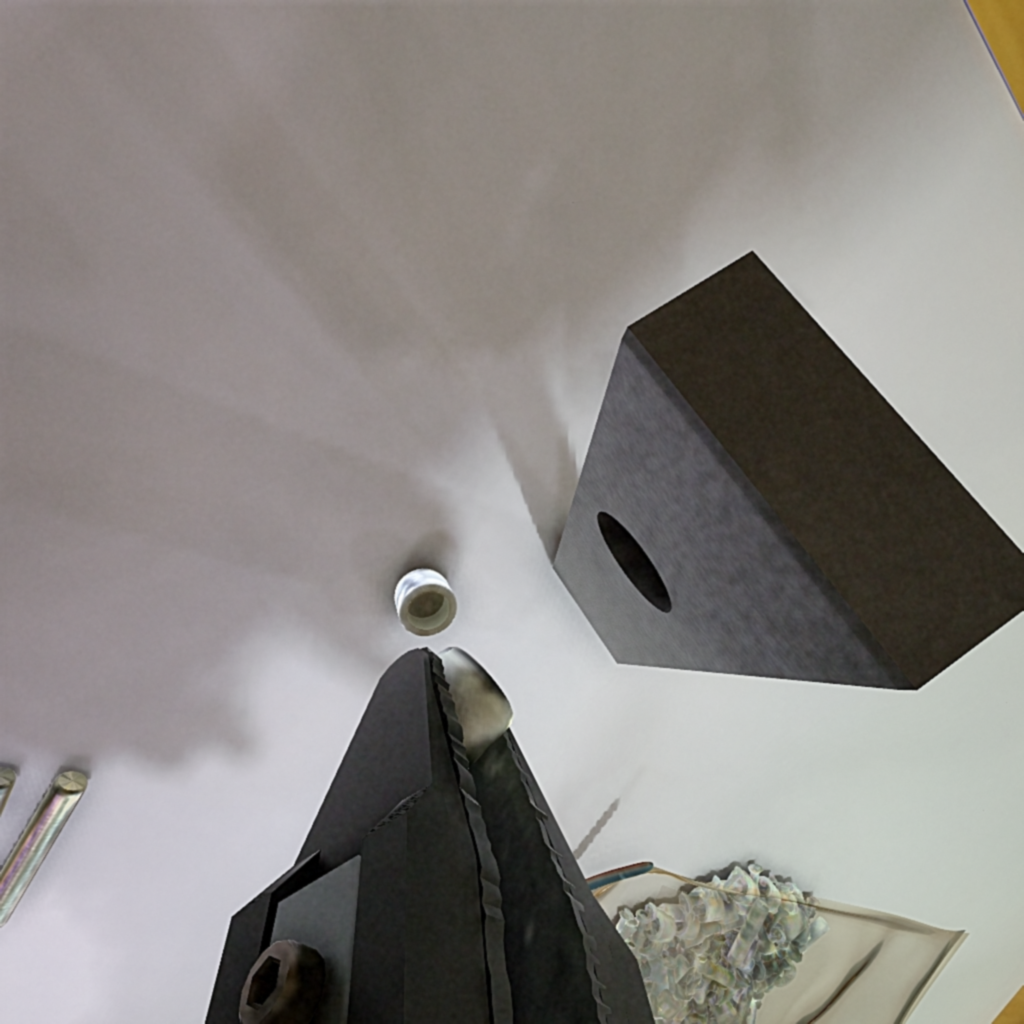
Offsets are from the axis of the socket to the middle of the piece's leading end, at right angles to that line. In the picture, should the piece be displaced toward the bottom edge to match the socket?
No

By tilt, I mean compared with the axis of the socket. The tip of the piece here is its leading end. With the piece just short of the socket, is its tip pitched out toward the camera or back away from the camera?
Back away from the camera

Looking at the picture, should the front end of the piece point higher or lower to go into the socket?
lower

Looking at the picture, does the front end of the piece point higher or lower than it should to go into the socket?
higher

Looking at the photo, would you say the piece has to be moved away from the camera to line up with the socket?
No

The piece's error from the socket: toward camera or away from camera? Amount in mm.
Away from camera, 6.4 mm.
